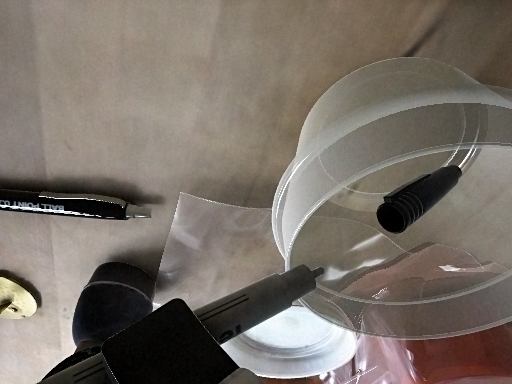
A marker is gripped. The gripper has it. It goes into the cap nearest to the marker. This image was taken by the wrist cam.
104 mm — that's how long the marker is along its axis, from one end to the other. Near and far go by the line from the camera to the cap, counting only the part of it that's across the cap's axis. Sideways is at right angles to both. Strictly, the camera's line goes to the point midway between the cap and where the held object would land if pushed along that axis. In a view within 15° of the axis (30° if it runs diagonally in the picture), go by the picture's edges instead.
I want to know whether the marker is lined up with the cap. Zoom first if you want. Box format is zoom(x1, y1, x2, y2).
zoom(210, 144, 450, 384)
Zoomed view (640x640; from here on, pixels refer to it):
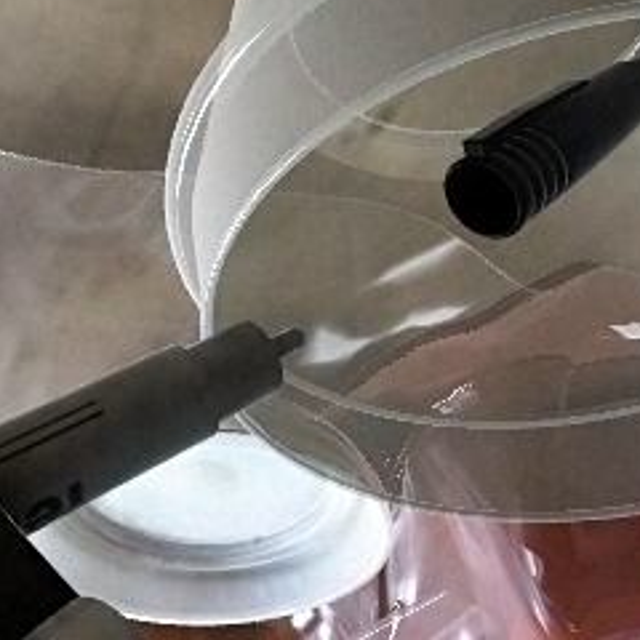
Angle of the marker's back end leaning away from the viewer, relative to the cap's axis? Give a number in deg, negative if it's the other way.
3
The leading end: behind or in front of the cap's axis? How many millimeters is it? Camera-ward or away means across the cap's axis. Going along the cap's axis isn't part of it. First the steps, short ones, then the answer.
Leading end at [303, 334], cap at [481, 199]
Gap along the axis ≈ 35.7 mm
Pushed straight in, it lands at [468, 212]
Its miss has a component of 18.0 px away from the viewer
Scale that way ≈ 5.46 px/mm
Offset = 18.0 / 5.46 = 3.3 mm
Answer: 3.3 mm behind
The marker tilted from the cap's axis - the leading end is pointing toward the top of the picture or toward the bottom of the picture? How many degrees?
8° down
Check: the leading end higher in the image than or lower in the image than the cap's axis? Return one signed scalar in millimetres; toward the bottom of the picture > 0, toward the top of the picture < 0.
0.3
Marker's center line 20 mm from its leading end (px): [167, 401]
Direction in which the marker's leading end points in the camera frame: [0.84, -0.28, 0.46]
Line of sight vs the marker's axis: 58°
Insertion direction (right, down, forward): [0.75, -0.37, 0.55]
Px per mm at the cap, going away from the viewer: 5.6
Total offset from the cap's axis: 3.3 mm
